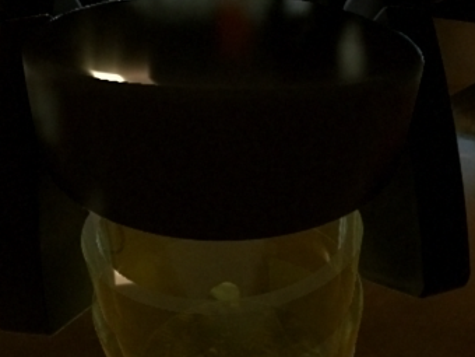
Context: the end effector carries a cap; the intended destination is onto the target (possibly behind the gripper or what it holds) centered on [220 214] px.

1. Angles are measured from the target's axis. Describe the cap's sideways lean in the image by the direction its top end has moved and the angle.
Right, 3°
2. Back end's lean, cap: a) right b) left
a
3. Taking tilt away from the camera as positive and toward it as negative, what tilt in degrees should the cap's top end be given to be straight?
+11°
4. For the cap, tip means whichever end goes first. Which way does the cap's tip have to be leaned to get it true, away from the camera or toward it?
Toward
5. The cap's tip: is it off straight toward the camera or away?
Away, by 11°.
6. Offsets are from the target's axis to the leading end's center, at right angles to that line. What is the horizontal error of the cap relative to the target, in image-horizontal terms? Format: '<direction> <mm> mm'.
right 0.7 mm
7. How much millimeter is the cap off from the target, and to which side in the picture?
0.7 mm to the right
